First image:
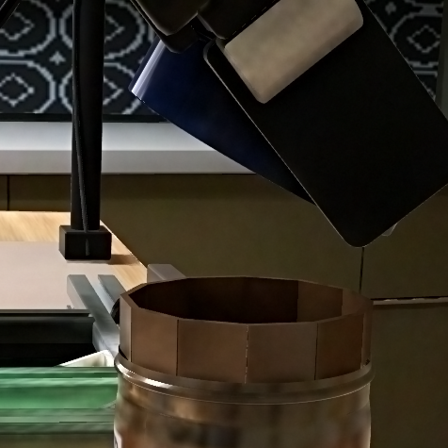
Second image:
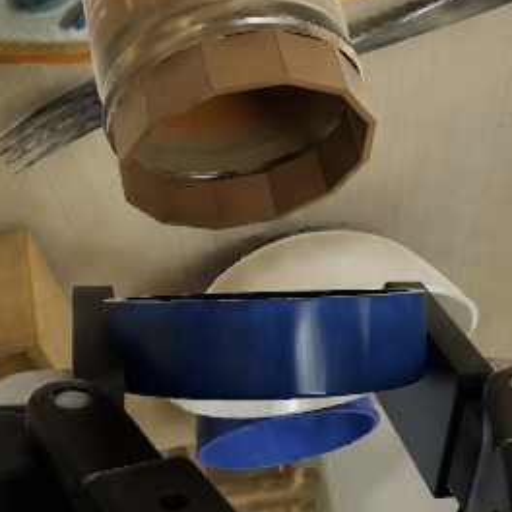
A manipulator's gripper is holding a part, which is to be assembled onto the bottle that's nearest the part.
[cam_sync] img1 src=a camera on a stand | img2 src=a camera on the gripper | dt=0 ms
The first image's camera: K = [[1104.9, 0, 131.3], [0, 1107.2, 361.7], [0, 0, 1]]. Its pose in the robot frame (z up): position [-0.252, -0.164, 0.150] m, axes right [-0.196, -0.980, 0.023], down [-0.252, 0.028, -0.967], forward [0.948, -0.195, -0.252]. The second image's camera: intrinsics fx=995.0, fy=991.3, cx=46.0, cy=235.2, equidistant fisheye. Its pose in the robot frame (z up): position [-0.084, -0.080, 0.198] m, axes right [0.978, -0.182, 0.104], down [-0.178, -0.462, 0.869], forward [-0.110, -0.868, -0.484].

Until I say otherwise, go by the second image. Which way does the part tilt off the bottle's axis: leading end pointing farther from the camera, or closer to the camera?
Closer
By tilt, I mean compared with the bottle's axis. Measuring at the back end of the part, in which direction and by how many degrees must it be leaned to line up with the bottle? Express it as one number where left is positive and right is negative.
-11°
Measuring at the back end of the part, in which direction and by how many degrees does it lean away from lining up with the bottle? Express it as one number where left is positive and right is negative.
+11°
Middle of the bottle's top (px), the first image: [246, 296]
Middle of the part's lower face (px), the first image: [259, 160]
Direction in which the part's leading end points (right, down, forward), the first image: [-0.47, 0.84, 0.28]
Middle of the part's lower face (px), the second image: [264, 295]
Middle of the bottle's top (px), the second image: [249, 163]
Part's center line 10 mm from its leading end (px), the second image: [266, 358]
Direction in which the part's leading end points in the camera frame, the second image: [-0.03, -1.00, 0.04]
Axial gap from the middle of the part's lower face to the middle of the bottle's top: 24 mm
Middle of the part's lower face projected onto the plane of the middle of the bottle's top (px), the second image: [235, 167]
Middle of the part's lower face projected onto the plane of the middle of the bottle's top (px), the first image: [252, 298]
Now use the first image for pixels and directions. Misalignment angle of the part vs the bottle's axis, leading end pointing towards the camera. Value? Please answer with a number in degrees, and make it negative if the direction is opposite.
-1
